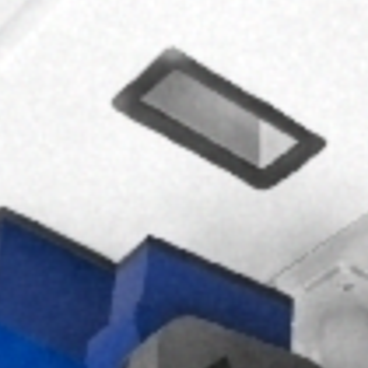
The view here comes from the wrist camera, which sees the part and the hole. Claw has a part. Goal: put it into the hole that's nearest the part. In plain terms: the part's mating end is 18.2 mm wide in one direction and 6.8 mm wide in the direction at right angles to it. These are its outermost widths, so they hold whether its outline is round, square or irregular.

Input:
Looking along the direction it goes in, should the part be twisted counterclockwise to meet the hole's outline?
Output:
No.

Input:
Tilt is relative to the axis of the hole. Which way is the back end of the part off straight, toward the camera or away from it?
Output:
Away from the camera, by 3°.

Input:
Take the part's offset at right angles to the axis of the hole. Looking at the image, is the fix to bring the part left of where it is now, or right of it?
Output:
The fix is to bring it right.

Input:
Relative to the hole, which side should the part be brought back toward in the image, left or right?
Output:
Right
